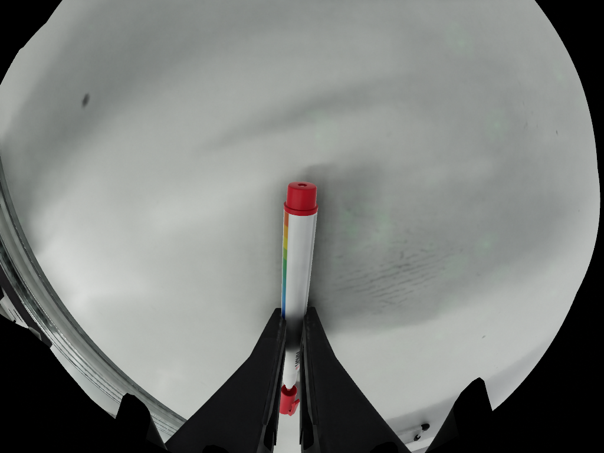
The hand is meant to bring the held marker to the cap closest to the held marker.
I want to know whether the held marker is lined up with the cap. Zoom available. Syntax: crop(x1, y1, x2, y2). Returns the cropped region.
crop(240, 320, 340, 420)
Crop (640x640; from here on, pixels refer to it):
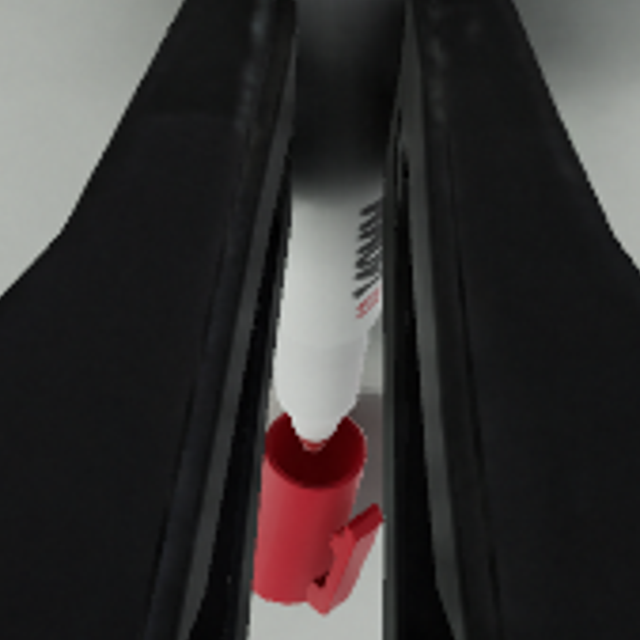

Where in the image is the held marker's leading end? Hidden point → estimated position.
(313, 446)

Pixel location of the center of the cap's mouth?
(315, 446)

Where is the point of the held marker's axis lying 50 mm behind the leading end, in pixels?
(327, 213)

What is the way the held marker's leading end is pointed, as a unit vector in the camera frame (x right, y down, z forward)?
[-0.06, 0.89, 0.45]

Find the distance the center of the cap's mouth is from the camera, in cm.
16.8 cm

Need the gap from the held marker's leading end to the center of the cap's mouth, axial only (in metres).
0.001 m

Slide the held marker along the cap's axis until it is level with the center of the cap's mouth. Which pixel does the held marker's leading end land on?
(312, 449)

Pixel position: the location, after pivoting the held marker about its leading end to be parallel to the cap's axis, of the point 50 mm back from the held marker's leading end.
(370, 200)

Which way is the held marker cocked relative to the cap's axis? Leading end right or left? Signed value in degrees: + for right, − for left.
4

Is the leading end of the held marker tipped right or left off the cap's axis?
right

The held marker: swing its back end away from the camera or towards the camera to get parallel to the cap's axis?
away
